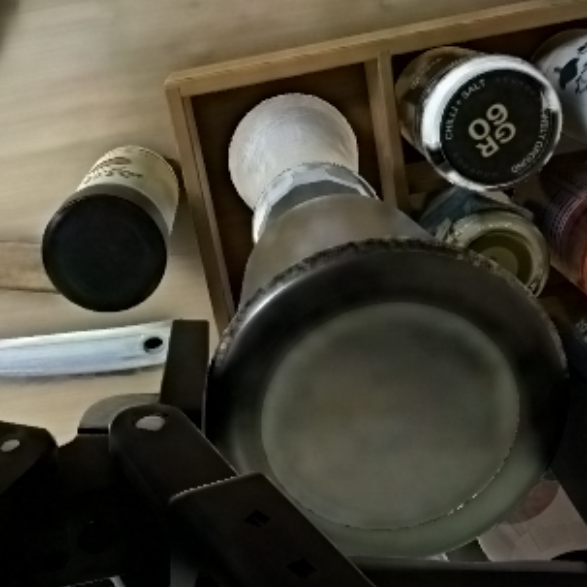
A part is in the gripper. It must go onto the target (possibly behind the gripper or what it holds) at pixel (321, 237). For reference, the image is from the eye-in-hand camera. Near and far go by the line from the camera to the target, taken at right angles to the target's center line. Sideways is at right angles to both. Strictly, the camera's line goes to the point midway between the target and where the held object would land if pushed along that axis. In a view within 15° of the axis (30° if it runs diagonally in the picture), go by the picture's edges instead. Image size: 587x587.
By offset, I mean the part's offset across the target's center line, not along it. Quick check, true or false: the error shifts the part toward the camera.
True
